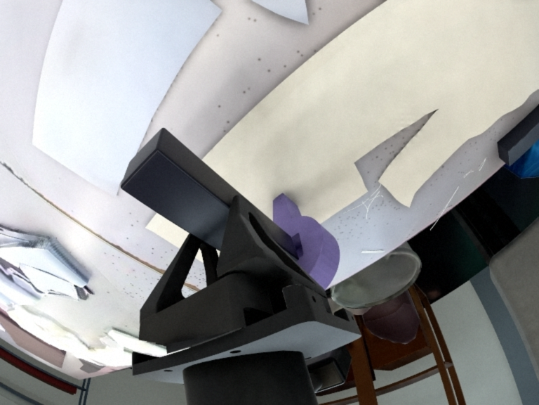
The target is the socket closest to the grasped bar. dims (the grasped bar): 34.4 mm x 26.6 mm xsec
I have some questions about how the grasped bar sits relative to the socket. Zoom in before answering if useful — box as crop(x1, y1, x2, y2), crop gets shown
crop(130, 150, 350, 370)
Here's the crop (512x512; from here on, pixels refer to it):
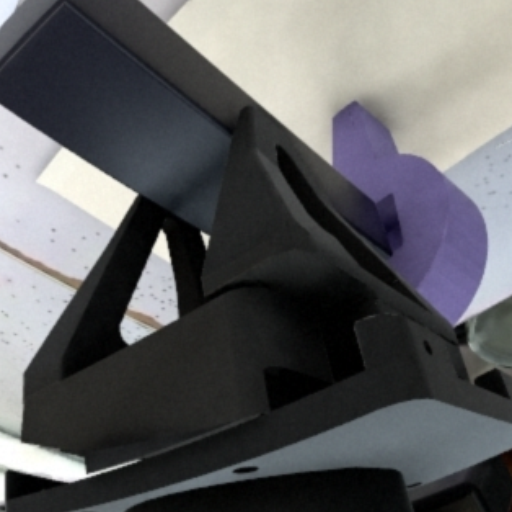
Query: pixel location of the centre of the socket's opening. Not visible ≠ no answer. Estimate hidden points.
[362, 240]
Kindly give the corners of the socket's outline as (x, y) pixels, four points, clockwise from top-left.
[327, 236], [392, 191], [404, 244], [332, 289]
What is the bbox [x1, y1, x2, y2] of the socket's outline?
[327, 191, 404, 289]
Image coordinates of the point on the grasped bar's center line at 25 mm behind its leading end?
[310, 224]
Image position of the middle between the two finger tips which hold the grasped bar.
[211, 152]
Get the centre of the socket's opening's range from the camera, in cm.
23.4 cm
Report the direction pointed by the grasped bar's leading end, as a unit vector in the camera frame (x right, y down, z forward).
[0.56, 0.51, 0.65]
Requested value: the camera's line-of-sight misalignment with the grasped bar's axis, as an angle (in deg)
40
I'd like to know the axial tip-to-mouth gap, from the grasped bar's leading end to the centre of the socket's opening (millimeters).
6.5
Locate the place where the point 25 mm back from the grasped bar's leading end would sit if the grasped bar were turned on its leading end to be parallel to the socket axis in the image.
[302, 219]
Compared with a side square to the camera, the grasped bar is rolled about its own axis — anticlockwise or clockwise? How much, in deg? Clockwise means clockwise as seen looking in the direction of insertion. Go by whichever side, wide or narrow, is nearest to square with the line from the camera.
32° clockwise
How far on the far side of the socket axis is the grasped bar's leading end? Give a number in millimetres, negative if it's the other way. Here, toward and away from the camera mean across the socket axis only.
-3.9
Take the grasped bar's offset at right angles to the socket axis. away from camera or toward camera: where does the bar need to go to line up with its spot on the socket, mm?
away from camera, 3.9 mm
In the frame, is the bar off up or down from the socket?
down
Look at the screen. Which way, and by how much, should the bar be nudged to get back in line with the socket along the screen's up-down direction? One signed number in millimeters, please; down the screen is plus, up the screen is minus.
-6.4 mm
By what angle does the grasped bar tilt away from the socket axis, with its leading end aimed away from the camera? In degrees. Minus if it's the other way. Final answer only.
13
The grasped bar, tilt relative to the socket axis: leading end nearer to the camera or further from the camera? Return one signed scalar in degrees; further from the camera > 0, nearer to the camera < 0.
13
